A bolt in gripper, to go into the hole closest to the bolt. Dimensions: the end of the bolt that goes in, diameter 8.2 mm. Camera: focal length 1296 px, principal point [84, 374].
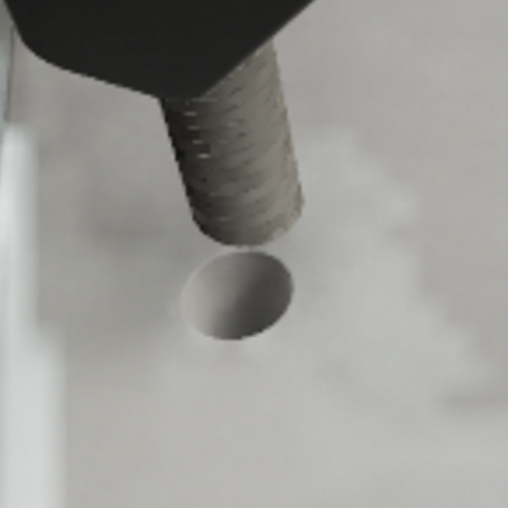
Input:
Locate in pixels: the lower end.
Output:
[247, 207]
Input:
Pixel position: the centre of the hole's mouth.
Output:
[236, 293]
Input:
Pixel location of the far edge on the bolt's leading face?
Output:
[235, 169]
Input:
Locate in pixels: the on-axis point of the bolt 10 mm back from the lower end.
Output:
[224, 111]
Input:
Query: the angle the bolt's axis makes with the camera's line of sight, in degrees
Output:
43 degrees
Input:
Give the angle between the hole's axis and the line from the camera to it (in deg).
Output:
39 degrees
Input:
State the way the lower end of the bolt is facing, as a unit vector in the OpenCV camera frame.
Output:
[0.26, 0.56, 0.79]
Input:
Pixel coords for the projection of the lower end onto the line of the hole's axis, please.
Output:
[208, 203]
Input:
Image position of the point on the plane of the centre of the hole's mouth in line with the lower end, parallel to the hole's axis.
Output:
[273, 298]
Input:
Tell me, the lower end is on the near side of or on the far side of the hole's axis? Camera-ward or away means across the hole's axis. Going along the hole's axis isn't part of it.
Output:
Near side
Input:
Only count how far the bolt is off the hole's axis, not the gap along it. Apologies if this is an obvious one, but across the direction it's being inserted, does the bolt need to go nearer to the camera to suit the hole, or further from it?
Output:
further
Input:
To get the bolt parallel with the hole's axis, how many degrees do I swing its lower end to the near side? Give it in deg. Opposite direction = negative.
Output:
-1
